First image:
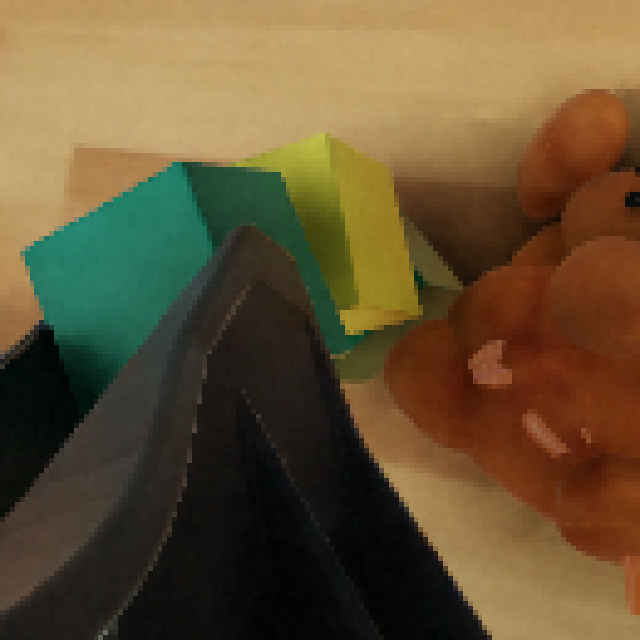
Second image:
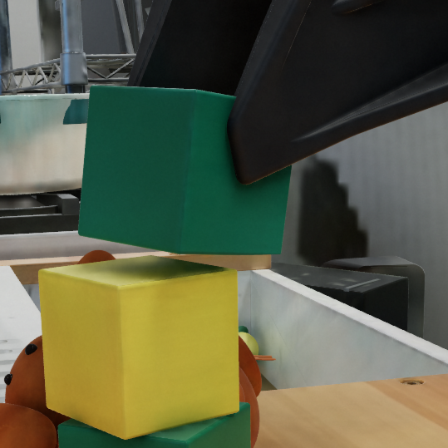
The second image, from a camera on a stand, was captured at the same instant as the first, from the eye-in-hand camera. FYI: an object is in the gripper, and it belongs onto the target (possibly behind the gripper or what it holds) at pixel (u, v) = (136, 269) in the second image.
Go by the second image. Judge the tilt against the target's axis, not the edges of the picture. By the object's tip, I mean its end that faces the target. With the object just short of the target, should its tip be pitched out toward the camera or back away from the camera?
Back away from the camera
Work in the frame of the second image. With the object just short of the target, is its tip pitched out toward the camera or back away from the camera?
Out toward the camera
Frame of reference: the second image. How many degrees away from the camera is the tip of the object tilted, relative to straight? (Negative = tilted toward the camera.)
-3°
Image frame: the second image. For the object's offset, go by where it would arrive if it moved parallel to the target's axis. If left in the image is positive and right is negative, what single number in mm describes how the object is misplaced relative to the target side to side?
-8.7 mm
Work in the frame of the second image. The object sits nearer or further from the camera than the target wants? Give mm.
Further, 2.3 mm.
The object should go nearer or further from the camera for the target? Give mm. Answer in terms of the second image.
Nearer, 2.3 mm.
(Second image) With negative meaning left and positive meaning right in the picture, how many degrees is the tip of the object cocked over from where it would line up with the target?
-8°
